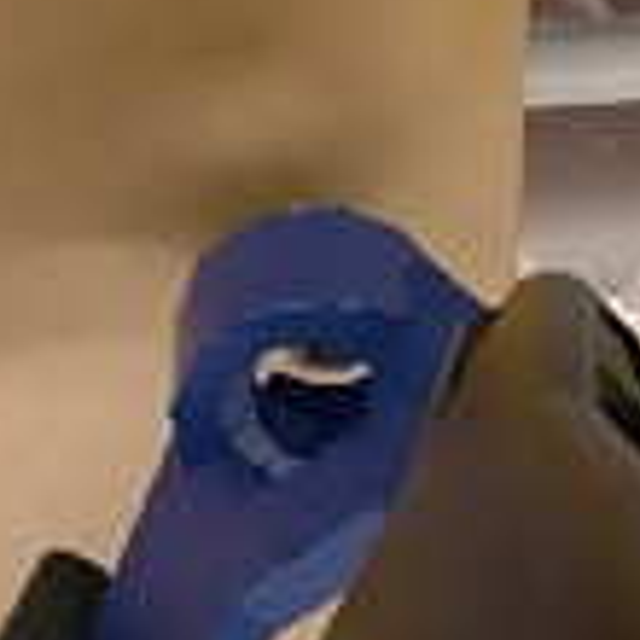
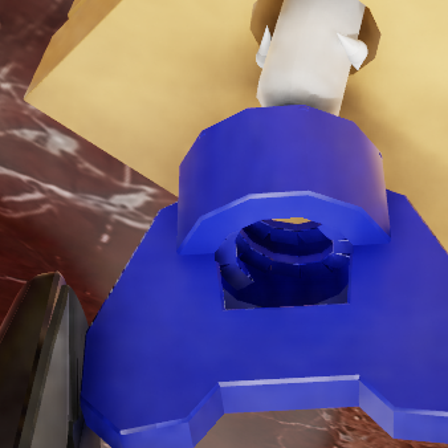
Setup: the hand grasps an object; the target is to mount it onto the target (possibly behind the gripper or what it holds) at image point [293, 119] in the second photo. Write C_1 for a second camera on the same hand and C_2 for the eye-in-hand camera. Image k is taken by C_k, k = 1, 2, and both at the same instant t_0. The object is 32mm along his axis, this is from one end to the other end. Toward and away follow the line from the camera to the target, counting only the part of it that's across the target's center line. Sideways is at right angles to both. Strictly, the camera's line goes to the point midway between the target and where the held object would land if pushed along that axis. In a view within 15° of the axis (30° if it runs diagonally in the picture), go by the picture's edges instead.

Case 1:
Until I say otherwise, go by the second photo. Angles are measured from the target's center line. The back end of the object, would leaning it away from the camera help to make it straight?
Yes
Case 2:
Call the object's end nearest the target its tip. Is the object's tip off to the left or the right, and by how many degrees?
The left, 13°
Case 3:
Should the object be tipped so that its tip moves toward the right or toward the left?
Its tip should move toward the right.
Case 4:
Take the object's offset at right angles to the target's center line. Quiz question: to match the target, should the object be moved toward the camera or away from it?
Toward it
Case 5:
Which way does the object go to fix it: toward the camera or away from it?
Toward the camera, 4.6 mm.
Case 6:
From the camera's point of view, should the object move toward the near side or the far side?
Toward the near side.
